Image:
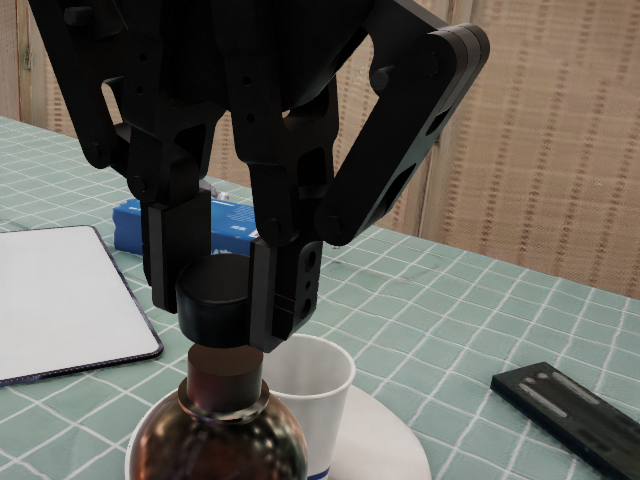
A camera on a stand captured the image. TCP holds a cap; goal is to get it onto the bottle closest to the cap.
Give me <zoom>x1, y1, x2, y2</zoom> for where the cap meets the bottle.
<zoom>140, 230, 300, 390</zoom>
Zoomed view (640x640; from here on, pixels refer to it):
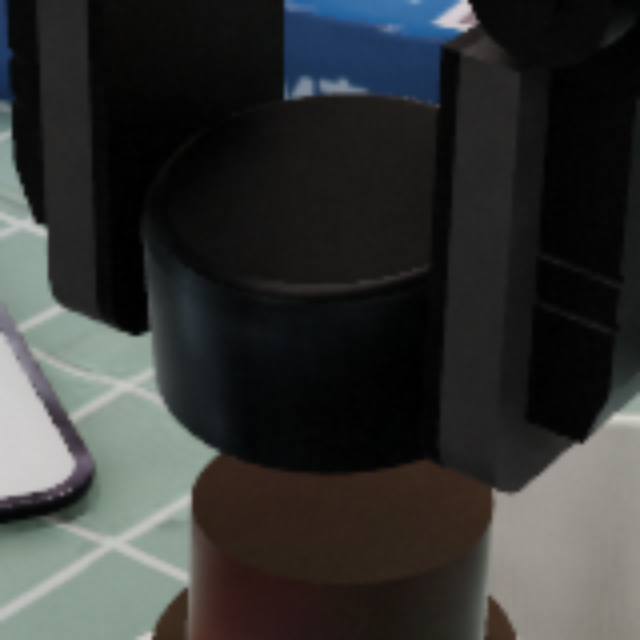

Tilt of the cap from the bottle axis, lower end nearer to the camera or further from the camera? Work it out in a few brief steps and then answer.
If it were straight, the cap would be seen about 61° from end-on
It's seen about 53° from end-on
Its top leans 61 - 53 = 8° nearer to the camera, so its lower end points further from the camera
Answer: further

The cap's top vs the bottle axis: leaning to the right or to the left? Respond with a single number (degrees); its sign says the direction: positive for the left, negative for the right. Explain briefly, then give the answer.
Lower end at (346, 354)
10 mm back along its center line: (340, 253)
If it were straight, that would be at (351, 244)
The difference has a component of 10.6 px to the left
At about 12.69 px/mm, that's 10.6 / 12.69 = 0.8 mm
Its top leans asin(0.8 / 10) = 5° that way, so its lower end points to the right
Answer: 5

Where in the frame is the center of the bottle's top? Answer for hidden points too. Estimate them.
(343, 498)

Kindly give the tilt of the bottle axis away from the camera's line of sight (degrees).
58

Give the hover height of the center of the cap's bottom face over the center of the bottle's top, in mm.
13.8

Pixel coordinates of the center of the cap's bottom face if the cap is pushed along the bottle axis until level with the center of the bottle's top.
(339, 499)
